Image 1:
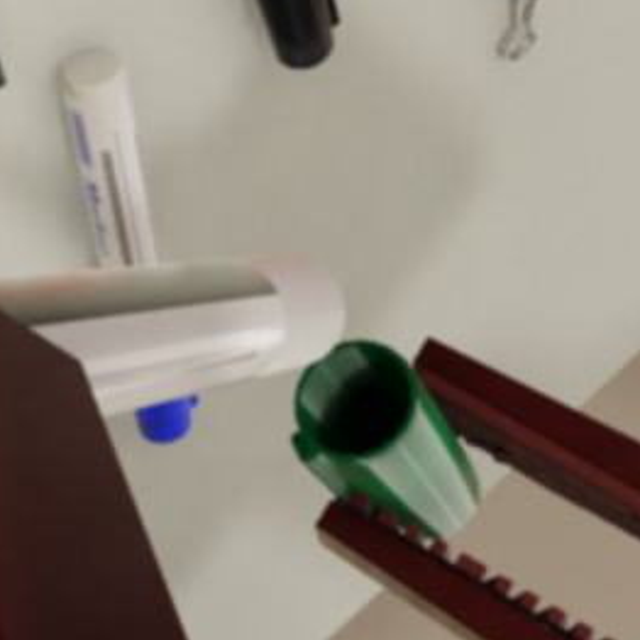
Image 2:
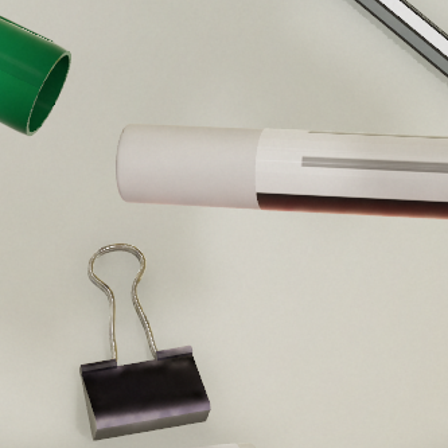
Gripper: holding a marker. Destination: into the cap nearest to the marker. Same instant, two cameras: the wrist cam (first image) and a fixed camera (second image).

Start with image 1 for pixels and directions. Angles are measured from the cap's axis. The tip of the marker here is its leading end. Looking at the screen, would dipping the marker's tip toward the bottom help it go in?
Yes

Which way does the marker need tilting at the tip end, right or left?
Left

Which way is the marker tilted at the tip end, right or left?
Right

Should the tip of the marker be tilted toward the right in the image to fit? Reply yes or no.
no

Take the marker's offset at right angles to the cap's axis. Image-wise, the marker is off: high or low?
High

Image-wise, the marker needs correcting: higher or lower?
Lower

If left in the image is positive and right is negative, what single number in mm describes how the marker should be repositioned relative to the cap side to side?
-3.2 mm
